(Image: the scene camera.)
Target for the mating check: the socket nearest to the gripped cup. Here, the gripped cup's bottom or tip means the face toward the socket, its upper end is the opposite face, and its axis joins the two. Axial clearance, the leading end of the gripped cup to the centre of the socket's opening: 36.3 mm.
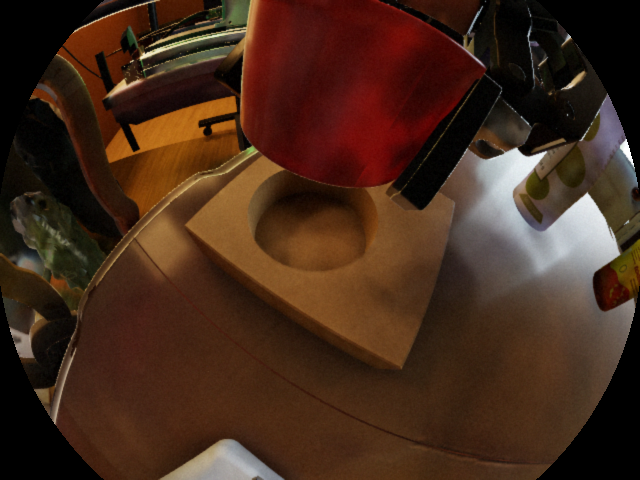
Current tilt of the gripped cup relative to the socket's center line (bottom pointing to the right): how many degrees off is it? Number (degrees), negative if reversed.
-10
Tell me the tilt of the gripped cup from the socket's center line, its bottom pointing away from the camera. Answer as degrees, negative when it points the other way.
2
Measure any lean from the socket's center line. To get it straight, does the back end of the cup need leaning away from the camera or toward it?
Away from the camera
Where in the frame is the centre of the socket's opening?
[314, 209]
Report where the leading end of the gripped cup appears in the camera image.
[329, 123]
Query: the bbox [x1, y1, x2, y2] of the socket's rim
[247, 165, 378, 271]
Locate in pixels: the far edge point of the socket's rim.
[319, 166]
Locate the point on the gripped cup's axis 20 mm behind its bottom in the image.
[353, 61]
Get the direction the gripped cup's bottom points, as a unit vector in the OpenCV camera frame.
[-0.26, 0.44, 0.86]
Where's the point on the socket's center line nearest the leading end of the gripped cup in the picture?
[323, 128]
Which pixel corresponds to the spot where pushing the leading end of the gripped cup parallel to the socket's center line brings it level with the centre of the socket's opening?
[318, 202]
